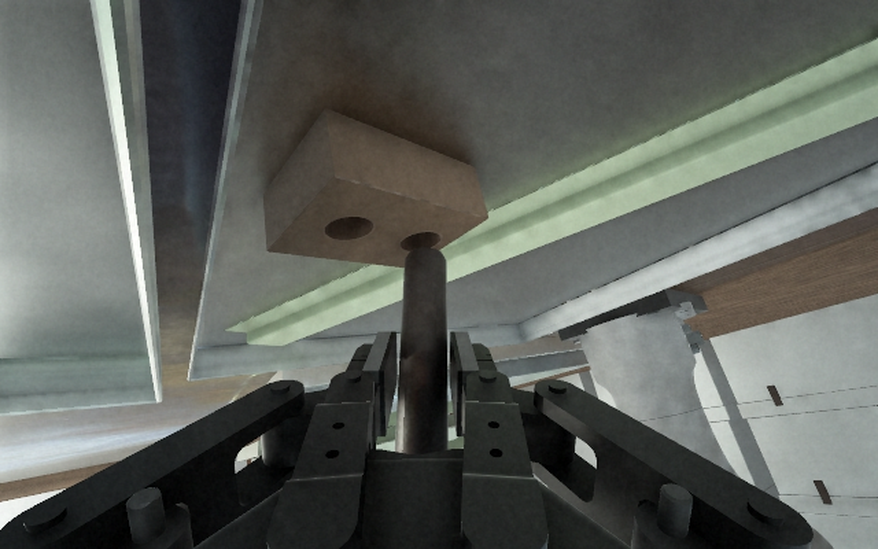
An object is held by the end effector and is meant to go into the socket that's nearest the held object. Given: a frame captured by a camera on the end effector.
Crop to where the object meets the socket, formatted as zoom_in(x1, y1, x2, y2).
zoom_in(290, 120, 580, 410)
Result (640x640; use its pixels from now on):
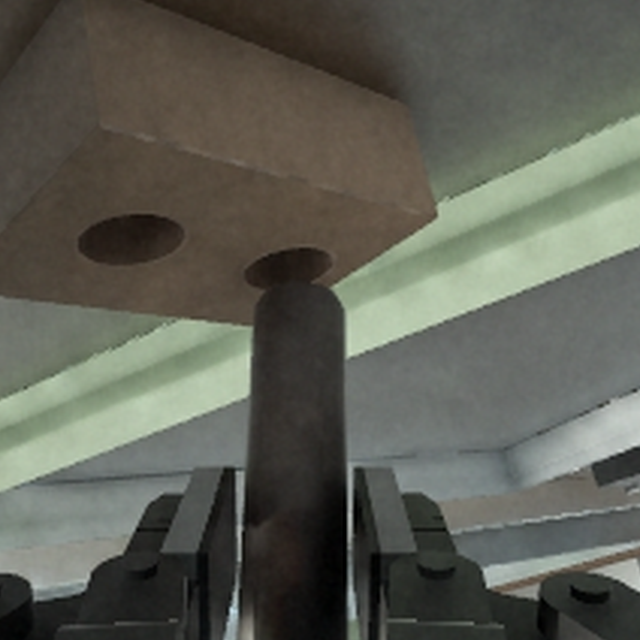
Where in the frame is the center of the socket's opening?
(288,269)
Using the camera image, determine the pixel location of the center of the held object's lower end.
(299,299)
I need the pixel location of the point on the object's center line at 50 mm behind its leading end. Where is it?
(294,561)
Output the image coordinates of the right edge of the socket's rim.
(333,260)
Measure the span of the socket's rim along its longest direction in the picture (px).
91 px
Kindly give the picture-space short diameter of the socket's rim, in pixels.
38 px
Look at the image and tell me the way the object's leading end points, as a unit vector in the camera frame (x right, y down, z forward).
[0.01, -0.92, 0.40]
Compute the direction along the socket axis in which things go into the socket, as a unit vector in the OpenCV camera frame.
[-0.20, -0.92, 0.33]
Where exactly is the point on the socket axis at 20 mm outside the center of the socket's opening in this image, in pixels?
(307,358)
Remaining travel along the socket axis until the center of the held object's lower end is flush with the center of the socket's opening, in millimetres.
11 mm
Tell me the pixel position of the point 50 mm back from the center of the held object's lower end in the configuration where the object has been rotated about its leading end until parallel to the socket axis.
(354,557)
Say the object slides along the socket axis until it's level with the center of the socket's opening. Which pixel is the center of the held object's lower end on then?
(289,250)
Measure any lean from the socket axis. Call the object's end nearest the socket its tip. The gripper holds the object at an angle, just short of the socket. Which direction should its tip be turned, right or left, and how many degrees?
Left, 12 degrees
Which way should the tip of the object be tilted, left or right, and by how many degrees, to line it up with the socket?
Left, 12 degrees
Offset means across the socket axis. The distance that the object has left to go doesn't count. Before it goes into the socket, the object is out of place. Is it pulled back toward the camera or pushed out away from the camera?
Pulled back
